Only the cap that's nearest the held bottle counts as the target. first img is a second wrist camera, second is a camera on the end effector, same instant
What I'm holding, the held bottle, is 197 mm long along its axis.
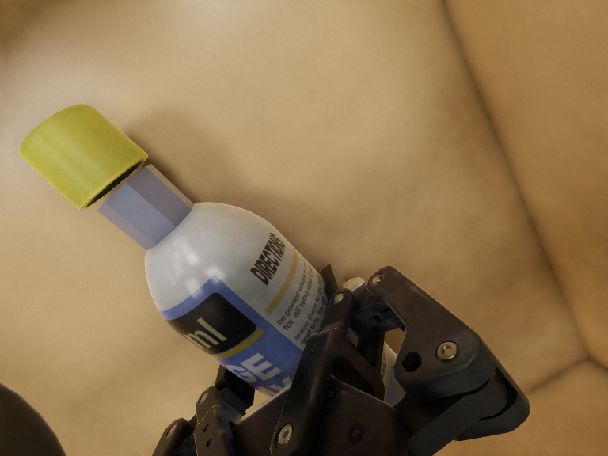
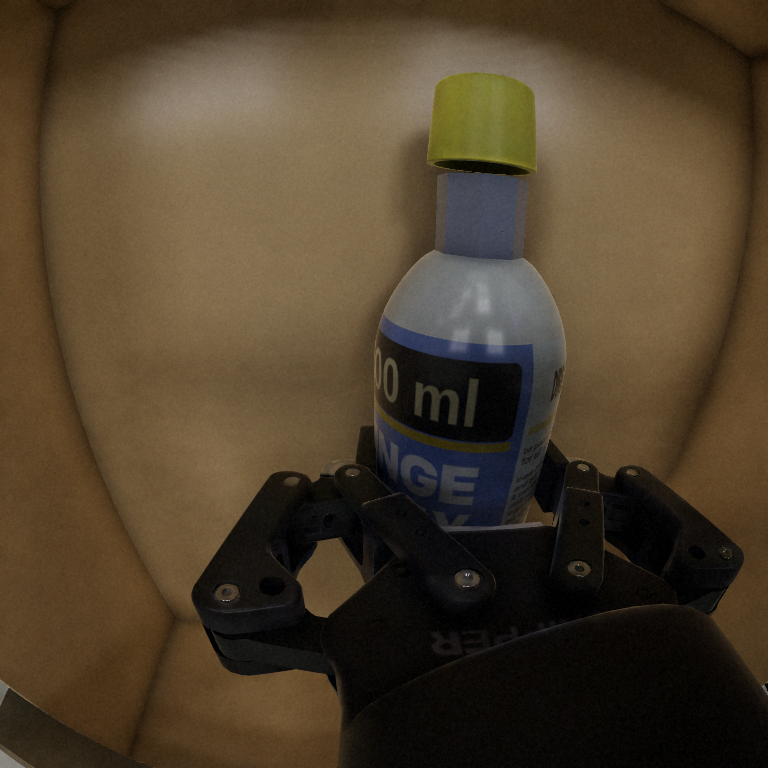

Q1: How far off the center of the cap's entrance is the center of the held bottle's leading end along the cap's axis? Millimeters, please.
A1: 3.1 mm
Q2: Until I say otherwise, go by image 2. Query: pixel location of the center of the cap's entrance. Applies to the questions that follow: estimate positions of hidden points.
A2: (481, 167)
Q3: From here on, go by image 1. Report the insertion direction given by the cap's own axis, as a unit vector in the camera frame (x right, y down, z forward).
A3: [-0.60, -0.70, -0.39]
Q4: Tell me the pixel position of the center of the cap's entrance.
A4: (116, 182)
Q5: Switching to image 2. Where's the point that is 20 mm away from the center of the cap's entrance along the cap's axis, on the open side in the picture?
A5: (477, 230)
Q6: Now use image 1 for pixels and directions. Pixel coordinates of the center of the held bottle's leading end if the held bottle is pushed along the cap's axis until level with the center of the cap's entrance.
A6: (119, 180)
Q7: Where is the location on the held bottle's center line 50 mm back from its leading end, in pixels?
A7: (213, 263)
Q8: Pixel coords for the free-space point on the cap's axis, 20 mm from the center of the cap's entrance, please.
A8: (154, 217)
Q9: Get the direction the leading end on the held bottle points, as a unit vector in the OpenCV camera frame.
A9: [-0.62, -0.69, -0.38]
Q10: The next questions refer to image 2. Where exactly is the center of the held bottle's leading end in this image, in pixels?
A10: (482, 177)
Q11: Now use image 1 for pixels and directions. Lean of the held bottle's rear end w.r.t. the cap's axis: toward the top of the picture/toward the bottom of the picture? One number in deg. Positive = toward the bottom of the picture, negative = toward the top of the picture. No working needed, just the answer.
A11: -1.1
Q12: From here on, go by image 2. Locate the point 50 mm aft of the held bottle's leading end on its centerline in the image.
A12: (472, 329)
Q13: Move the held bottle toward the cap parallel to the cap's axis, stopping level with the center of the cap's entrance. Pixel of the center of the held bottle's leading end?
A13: (483, 168)
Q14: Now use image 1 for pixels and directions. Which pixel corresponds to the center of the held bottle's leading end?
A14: (125, 186)
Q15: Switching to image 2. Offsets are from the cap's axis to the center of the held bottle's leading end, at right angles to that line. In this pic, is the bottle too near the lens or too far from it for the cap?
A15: Too far
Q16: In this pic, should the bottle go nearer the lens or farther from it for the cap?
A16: Nearer
